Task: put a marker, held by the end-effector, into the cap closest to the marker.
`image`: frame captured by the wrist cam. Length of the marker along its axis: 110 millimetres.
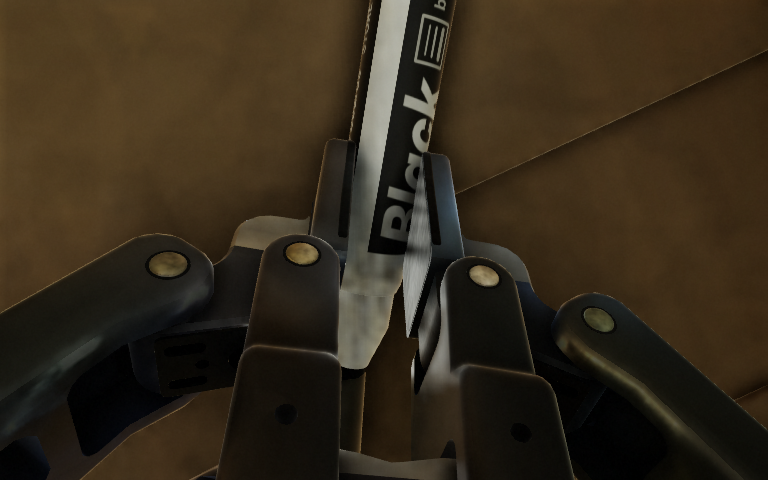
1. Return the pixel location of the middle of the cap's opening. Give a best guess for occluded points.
(334, 367)

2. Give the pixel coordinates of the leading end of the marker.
(351, 361)

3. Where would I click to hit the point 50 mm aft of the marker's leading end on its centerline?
(387, 151)

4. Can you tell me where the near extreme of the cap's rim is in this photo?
(332, 380)

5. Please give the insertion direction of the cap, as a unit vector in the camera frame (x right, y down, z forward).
[-0.15, 0.98, 0.16]

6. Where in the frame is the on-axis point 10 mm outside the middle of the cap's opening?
(340, 328)

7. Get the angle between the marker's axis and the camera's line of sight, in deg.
68 degrees

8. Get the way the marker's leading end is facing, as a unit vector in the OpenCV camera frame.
[-0.17, 0.97, 0.17]

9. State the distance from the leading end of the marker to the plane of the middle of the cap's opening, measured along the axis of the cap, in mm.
3.2 mm

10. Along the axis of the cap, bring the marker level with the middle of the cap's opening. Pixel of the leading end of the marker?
(349, 374)

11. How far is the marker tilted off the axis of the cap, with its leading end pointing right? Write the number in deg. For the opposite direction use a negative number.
-1

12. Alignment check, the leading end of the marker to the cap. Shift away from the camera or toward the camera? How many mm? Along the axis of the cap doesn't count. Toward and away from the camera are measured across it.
away, 2.8 mm

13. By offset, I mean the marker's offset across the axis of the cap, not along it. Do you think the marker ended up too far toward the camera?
Yes
